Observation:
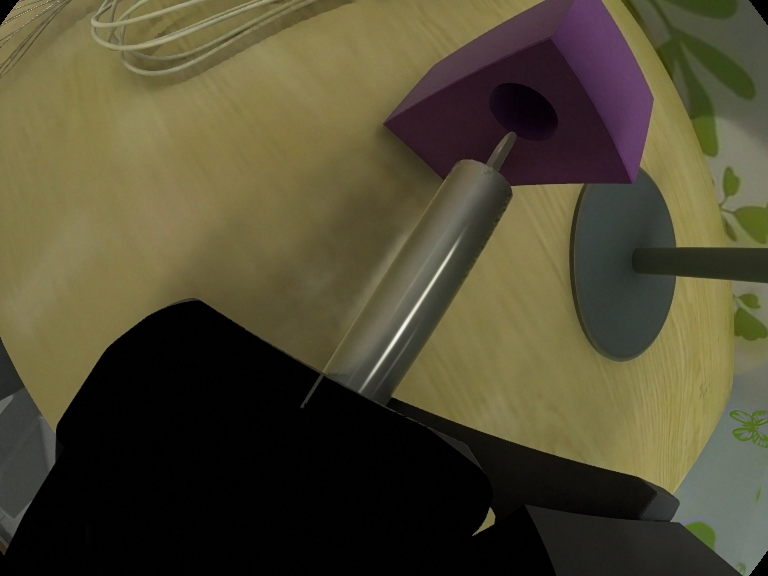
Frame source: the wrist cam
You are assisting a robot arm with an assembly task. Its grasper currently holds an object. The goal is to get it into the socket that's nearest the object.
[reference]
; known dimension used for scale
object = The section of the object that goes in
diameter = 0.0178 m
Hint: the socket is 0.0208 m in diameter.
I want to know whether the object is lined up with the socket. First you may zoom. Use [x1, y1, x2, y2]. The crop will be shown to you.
[380, 30, 640, 290]
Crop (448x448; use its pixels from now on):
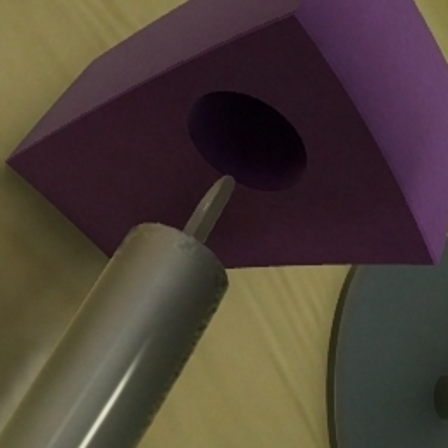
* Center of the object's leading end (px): (225, 180)
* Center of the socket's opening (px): (245, 143)
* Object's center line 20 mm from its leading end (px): (174, 267)
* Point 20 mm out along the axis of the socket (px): (194, 228)
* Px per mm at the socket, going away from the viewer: 4.0
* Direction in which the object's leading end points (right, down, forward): [0.53, -0.84, 0.05]
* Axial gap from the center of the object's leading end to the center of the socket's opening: 2.6 mm
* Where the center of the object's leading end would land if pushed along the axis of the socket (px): (230, 170)
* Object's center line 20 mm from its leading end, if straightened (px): (173, 265)

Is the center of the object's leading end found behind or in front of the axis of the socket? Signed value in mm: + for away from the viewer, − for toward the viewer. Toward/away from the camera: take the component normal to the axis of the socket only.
+8.2

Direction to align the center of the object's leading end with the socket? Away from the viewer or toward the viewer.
Toward

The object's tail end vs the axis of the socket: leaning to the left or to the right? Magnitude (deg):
1° right
